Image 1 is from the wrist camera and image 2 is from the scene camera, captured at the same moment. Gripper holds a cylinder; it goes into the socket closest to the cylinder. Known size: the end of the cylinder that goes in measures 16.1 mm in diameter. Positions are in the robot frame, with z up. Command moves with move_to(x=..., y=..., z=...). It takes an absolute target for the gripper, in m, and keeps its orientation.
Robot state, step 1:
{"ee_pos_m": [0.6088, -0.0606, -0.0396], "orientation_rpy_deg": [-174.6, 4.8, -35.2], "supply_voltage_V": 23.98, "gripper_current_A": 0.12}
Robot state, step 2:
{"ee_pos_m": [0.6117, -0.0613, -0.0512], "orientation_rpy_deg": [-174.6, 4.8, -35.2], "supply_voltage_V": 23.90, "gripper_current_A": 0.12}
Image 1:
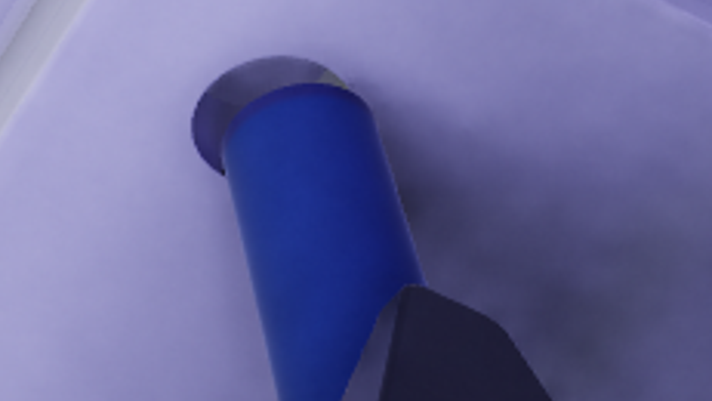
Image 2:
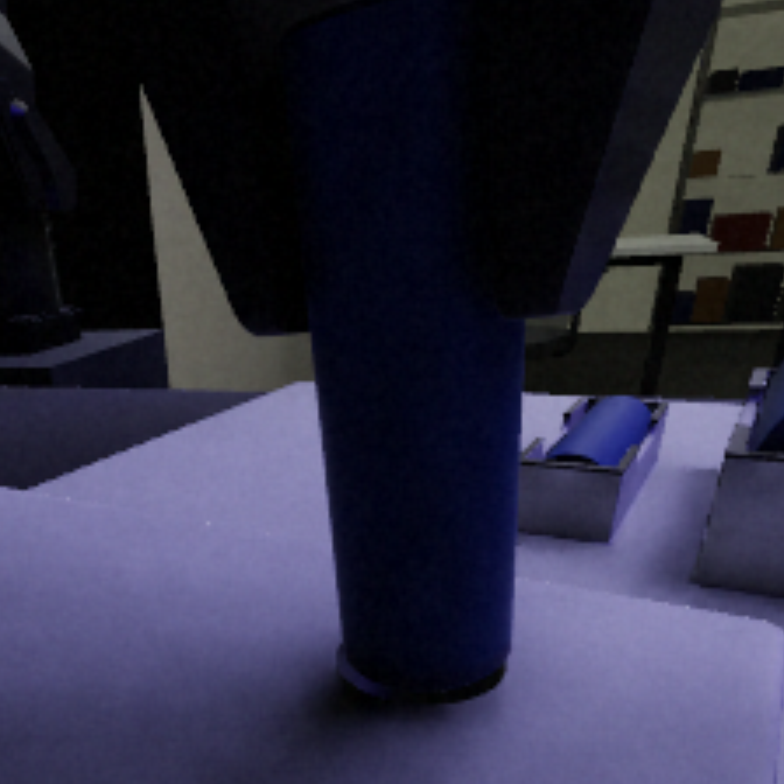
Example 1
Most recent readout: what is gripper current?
0.12 A
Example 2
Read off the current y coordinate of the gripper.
-0.0613
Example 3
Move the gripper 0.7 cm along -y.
move_to(x=0.6117, y=-0.0683, z=-0.0512)
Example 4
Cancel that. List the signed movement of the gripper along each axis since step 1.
[0.0029, -0.0007, -0.0116]
